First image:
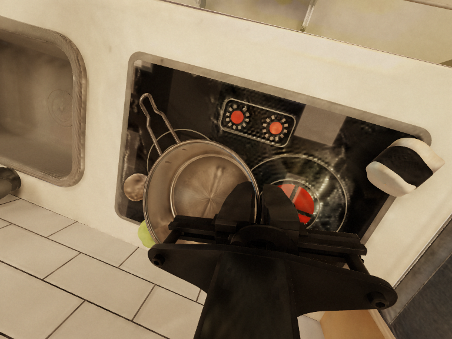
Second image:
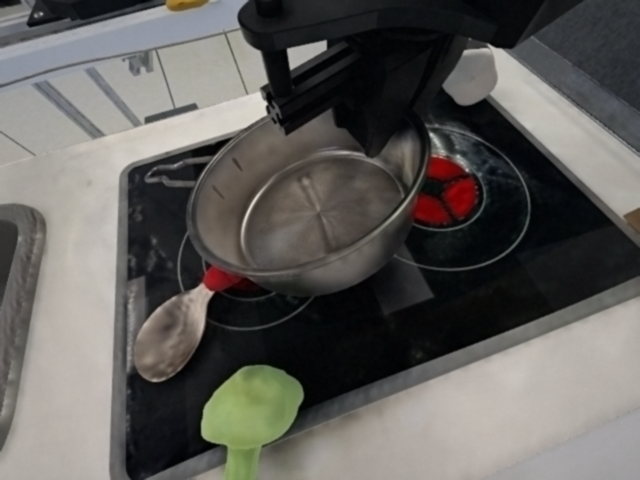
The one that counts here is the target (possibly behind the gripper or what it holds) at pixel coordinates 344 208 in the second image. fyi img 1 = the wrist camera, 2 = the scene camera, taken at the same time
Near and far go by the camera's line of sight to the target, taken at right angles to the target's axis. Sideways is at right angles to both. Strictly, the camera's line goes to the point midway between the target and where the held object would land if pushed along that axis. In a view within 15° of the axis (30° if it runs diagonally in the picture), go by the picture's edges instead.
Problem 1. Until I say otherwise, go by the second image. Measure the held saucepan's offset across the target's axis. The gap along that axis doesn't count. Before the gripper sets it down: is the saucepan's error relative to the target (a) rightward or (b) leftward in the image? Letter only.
b
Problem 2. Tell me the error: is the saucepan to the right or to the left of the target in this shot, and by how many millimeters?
To the left, 14 millimeters
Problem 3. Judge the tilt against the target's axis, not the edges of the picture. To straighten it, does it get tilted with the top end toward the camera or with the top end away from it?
Top toward
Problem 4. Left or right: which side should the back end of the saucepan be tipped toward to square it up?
Right
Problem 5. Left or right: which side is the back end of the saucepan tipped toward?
Left
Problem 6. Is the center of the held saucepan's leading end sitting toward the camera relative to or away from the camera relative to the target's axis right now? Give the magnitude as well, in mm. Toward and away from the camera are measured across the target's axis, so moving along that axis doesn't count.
Toward, 17 mm
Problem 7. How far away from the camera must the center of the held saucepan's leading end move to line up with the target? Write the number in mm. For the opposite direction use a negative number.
+17
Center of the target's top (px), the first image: [236, 184]
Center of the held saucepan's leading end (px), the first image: [210, 198]
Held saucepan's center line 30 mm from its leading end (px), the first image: [196, 203]
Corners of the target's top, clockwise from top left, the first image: [134, 56], [427, 137], [325, 296], [117, 214]
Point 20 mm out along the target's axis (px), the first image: [234, 191]
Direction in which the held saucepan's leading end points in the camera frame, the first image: [0.27, 0.02, 0.96]
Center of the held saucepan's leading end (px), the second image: [319, 212]
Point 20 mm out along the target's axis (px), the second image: [345, 188]
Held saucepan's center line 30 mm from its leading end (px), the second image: [296, 165]
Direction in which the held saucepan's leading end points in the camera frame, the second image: [0.30, 0.54, 0.79]
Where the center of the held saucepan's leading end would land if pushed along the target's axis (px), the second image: [322, 234]
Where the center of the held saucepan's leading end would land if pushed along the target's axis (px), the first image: [216, 188]
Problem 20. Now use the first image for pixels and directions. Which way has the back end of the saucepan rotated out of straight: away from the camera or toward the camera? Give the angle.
Toward the camera, 11°
